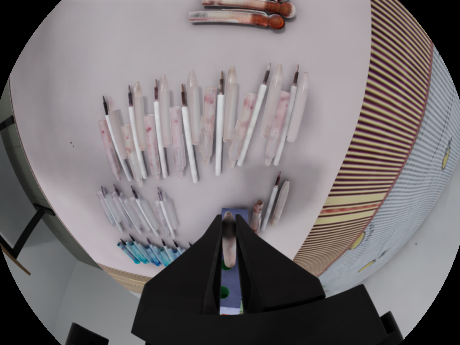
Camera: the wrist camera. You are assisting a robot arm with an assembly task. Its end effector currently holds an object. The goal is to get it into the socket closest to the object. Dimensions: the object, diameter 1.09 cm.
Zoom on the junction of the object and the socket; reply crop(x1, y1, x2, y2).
crop(170, 230, 270, 330)
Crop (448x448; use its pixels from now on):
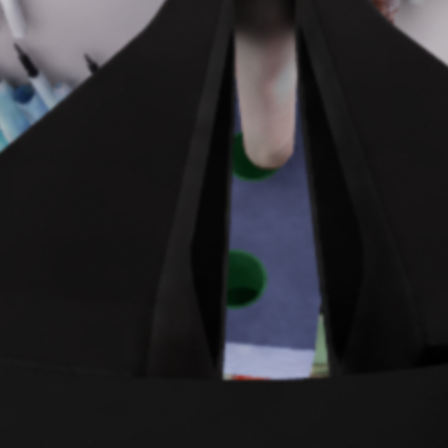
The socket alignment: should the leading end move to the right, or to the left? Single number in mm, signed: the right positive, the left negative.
-4
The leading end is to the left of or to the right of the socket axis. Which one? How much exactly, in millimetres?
Right, 4 mm
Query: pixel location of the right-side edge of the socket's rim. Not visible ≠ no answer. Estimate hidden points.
[281, 153]
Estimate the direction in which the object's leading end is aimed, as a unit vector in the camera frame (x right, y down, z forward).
[0.01, 0.79, 0.61]
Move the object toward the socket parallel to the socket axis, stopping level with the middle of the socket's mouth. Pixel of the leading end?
[269, 153]
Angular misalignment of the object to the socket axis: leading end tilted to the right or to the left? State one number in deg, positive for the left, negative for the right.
0
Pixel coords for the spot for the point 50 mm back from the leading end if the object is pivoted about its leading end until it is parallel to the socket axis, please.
[264, 35]
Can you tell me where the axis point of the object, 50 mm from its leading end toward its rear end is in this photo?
[265, 52]
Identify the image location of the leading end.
[269, 151]
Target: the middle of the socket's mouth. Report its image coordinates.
[253, 154]
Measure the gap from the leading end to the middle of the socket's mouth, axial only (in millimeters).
1 mm
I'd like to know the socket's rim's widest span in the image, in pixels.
55 px
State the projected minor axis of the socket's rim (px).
48 px
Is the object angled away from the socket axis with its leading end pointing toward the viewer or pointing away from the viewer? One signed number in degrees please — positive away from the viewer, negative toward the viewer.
4
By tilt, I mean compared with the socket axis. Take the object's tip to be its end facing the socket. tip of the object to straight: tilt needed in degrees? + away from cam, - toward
-4°
